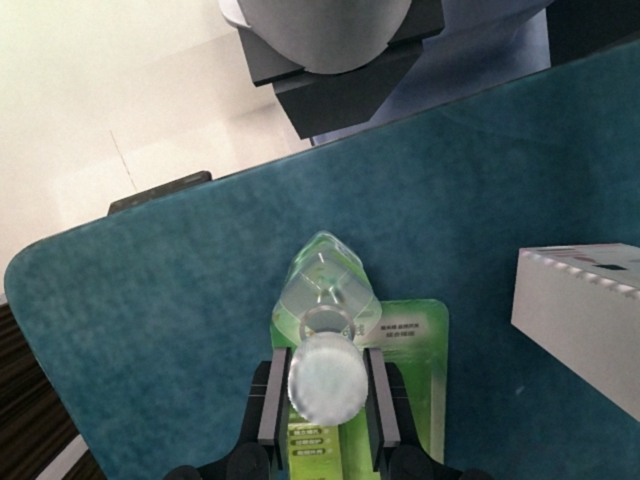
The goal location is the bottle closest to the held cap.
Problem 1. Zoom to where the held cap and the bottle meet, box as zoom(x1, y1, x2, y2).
zoom(210, 220, 410, 420)
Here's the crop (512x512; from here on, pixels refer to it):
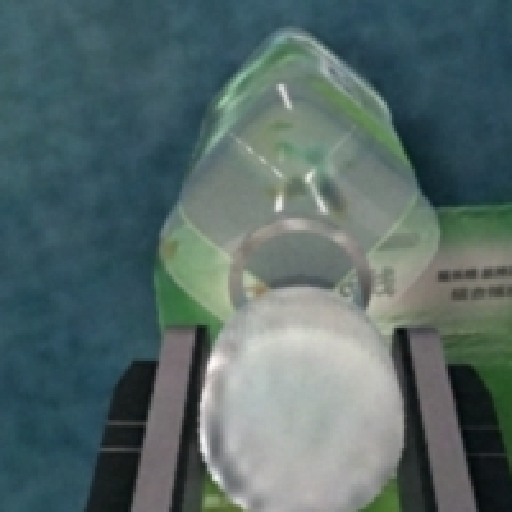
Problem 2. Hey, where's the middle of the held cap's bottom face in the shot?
(300, 375)
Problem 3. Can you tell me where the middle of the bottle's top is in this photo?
(299, 285)
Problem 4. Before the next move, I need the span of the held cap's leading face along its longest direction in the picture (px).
184
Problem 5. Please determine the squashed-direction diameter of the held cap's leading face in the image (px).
178
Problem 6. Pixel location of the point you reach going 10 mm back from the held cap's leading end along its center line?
(301, 405)
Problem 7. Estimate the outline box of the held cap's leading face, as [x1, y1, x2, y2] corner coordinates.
[208, 285, 392, 464]
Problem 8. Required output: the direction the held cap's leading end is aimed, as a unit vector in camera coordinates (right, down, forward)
[0.01, -0.05, 1.00]
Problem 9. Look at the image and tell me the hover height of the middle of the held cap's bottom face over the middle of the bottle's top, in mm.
37
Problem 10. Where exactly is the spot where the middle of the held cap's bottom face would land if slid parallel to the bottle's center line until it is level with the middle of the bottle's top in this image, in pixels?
(297, 272)
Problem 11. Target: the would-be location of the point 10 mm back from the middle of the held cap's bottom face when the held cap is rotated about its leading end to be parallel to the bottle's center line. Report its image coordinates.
(301, 413)
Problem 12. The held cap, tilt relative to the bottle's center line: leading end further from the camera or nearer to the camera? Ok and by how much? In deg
9° further
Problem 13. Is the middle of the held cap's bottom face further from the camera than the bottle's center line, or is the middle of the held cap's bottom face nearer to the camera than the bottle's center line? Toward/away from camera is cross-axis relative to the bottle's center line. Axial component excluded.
nearer
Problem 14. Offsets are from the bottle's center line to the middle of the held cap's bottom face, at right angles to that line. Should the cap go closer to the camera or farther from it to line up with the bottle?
Farther
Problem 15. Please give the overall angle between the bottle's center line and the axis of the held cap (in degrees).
9
